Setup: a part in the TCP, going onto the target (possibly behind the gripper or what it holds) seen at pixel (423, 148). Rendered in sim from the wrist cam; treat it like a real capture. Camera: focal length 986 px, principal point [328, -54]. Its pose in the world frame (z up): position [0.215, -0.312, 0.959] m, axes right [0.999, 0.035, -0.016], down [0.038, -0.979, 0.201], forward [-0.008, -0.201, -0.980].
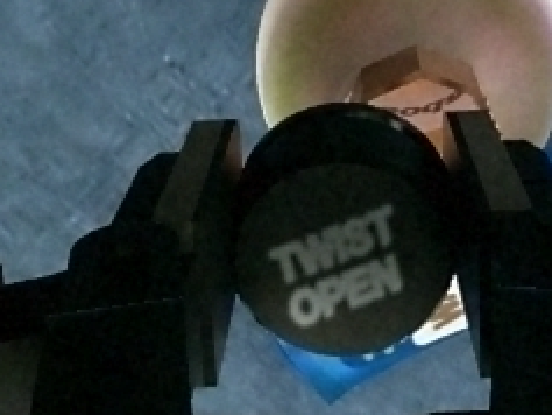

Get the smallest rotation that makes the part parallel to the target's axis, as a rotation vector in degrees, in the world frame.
[-1, 0, 0]

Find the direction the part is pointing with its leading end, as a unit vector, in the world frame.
[-0.01, 0.02, -1.00]

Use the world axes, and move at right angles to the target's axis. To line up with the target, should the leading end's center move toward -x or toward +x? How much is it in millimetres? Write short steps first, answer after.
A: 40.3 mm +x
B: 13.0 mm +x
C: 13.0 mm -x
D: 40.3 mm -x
Move to the right ≈ 13.3 mm, along [0.99, 0.14, 0.00]
Move further from the camera ≈ -1.2 mm, along [0.14, -0.99, 0.00]
x: 13.3 × 0.99 + -1.2 × 0.14 = 13.0 mm
So: B

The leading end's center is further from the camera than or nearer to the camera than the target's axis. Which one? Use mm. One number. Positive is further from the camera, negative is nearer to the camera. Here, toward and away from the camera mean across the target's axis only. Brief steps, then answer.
Leading end at [344, 203], target at [423, 148]
Gap along the axis ≈ 15.0 mm
Pushed straight on, it lands at [344, 162]
Its miss has a component of 6.7 px further from the camera
Scale that way ≈ 5.63 px/mm
Offset = 6.7 / 5.63 = 1.2 mm
So: 1.2

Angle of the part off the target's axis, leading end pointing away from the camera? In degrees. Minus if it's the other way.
-1

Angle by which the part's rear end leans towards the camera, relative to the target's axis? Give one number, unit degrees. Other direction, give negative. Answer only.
-1

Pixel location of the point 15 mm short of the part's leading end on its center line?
[345, 255]

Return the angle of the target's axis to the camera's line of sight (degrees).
24°

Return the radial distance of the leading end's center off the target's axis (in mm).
13.4 mm
